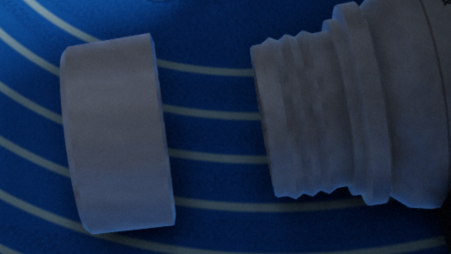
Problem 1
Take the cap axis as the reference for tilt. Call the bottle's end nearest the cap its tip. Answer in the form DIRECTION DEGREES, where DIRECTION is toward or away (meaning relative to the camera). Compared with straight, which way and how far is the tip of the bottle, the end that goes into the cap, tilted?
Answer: away 4
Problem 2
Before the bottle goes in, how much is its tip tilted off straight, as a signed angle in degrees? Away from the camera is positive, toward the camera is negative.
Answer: +4°
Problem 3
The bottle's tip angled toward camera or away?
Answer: away
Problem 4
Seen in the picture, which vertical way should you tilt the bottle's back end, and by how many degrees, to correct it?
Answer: Down, 3°
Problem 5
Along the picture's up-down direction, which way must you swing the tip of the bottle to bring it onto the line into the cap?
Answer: Upward
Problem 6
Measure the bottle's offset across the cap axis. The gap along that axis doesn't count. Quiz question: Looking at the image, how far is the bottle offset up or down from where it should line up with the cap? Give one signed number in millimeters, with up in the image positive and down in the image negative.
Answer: -1 mm
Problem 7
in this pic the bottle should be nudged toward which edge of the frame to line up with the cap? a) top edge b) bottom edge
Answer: a
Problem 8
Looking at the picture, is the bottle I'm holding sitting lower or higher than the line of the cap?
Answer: lower
